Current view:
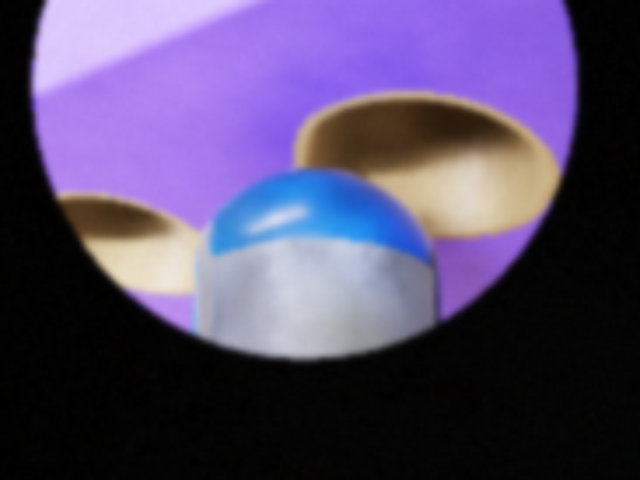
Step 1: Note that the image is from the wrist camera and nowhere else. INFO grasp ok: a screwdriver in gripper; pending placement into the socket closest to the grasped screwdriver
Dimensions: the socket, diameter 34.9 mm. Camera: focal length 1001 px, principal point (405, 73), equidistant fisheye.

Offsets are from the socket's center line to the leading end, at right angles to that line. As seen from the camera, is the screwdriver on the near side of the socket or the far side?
far
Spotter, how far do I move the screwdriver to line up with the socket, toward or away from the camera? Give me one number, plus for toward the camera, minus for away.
+4.4 mm
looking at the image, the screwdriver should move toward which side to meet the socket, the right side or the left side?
the right side
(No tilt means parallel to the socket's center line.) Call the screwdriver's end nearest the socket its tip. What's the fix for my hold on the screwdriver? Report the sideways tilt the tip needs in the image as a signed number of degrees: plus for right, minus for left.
11°
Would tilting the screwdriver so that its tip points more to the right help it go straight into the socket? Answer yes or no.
yes
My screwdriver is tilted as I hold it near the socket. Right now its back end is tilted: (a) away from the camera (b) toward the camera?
a
